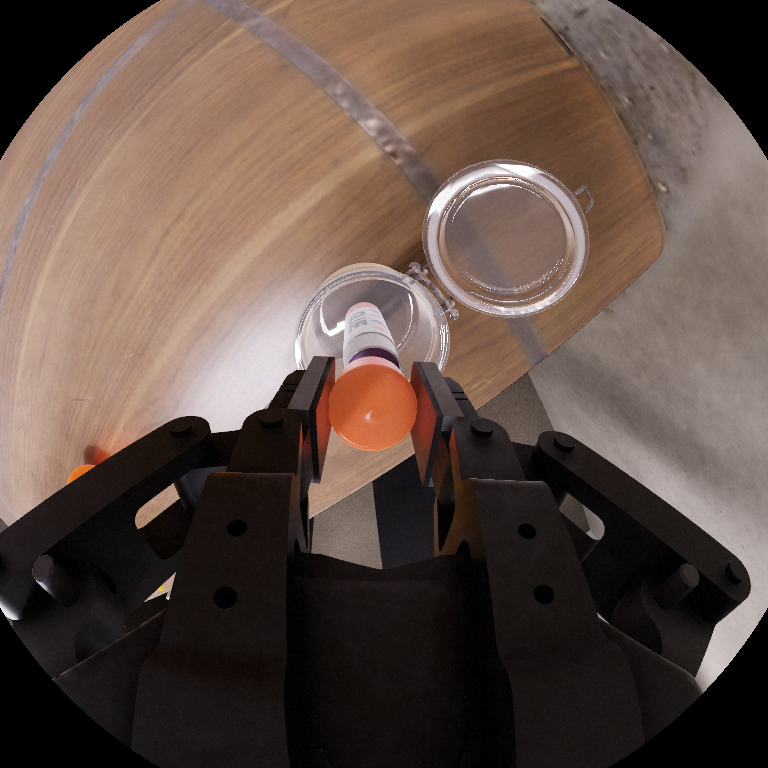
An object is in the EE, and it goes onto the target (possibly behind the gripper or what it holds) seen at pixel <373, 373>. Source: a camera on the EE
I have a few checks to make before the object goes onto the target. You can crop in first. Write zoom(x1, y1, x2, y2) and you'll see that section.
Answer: zoom(280, 310, 430, 460)
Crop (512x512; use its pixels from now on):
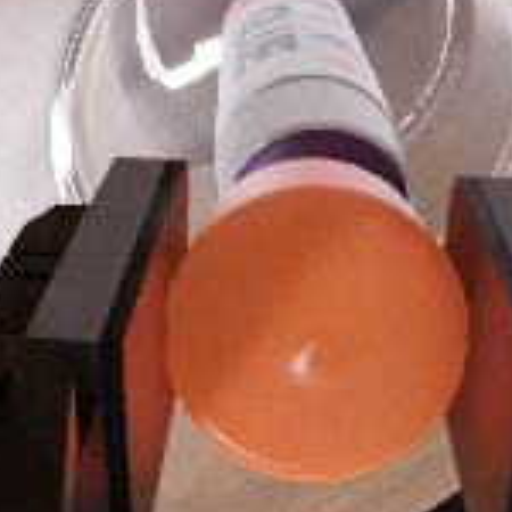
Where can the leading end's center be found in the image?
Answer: (311, 283)
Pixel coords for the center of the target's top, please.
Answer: (319, 218)
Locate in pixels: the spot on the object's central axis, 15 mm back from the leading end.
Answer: (314, 315)
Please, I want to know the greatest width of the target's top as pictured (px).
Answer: 203
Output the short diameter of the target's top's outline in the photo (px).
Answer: 185
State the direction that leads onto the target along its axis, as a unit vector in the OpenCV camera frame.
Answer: [-0.10, -0.43, 0.90]
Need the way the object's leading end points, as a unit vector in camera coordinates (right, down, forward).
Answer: [-0.06, -0.17, 0.98]
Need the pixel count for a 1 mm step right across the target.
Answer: 8.1
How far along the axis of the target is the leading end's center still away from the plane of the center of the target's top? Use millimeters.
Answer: 17 mm
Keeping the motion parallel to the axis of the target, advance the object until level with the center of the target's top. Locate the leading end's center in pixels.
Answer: (302, 221)
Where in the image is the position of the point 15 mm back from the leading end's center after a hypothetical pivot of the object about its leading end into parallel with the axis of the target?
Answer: (322, 353)
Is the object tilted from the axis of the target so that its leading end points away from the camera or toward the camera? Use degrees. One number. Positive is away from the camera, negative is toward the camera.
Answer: +16
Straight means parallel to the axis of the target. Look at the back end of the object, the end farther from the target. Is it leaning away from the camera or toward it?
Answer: Toward it
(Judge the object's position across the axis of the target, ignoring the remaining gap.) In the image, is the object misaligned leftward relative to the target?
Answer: Yes
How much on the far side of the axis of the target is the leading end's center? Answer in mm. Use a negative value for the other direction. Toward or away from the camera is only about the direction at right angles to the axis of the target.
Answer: 0
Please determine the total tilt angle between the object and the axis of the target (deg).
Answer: 16
